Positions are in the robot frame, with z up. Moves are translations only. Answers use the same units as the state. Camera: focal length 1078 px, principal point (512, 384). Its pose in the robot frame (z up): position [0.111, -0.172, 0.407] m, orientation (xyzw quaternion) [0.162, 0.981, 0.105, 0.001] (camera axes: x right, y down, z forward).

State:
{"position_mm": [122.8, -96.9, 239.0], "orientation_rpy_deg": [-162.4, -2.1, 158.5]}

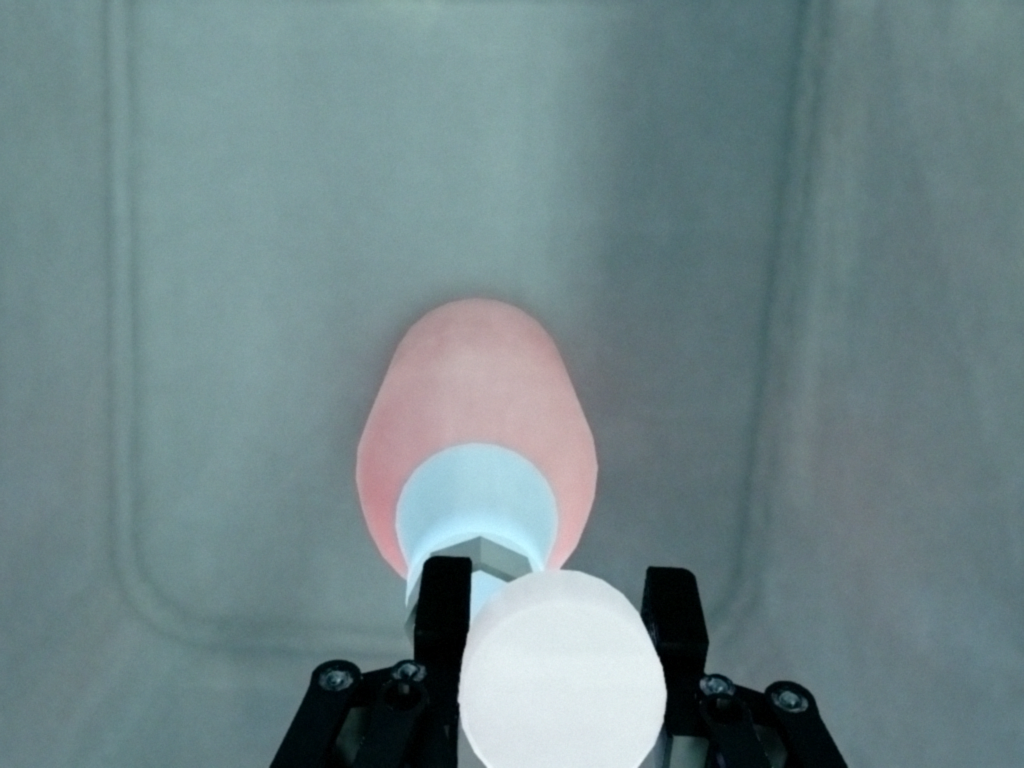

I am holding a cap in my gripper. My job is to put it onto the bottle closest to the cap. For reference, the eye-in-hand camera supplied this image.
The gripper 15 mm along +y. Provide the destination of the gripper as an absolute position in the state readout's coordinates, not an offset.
[122.8, -81.9, 239.0]
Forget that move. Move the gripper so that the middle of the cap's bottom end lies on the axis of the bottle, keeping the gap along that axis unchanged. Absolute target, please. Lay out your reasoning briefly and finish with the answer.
Now at [122.8, -96.9, 239.0]
Move by [12.6, -2.8, 0.0]
x: 122.8 + 12.6 = 135.4
y: -96.9 - 2.8 = -99.7
z: 239.0 + 0.0 = 239.0
Final answer: [135.4, -99.7, 239.0]
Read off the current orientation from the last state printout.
[-162.4, -2.1, 158.5]
